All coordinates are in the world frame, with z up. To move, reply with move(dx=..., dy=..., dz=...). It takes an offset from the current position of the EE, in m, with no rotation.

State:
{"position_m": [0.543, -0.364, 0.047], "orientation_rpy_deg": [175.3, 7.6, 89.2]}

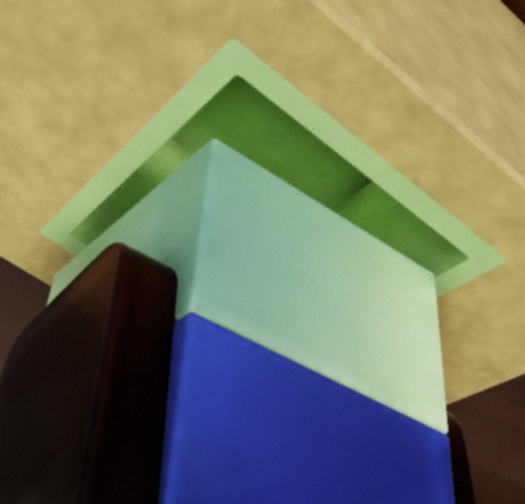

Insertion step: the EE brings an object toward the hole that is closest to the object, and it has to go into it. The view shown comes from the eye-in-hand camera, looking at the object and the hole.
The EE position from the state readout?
[0.543, -0.364, 0.047]
